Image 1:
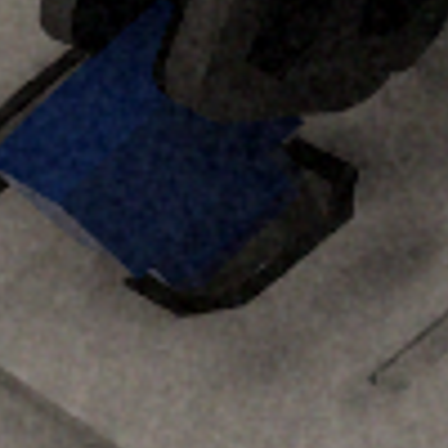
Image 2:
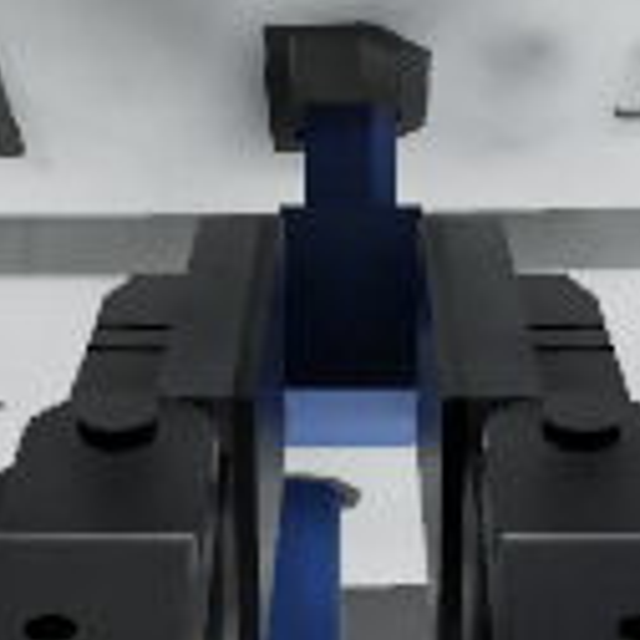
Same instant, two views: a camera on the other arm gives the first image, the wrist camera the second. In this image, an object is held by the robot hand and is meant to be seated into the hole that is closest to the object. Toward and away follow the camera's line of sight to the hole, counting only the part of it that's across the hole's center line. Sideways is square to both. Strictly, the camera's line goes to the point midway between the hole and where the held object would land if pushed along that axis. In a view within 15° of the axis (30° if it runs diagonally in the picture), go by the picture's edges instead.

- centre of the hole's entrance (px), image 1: (251, 233)
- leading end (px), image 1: (228, 224)
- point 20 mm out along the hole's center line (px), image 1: (186, 125)
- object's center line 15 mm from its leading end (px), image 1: (162, 155)
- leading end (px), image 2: (350, 138)
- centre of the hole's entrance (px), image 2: (346, 91)
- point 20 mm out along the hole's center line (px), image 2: (349, 290)
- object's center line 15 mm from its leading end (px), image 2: (350, 294)
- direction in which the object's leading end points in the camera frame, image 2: [0.00, -0.90, 0.43]
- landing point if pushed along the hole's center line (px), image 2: (349, 100)
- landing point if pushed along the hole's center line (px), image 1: (240, 244)

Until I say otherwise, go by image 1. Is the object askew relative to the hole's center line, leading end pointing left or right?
right

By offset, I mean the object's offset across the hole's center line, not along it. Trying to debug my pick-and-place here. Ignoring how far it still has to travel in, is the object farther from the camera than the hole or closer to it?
Closer

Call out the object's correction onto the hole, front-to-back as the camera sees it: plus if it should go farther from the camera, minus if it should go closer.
+0.8 mm

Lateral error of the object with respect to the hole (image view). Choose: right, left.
Left

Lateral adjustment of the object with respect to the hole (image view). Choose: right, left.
Right
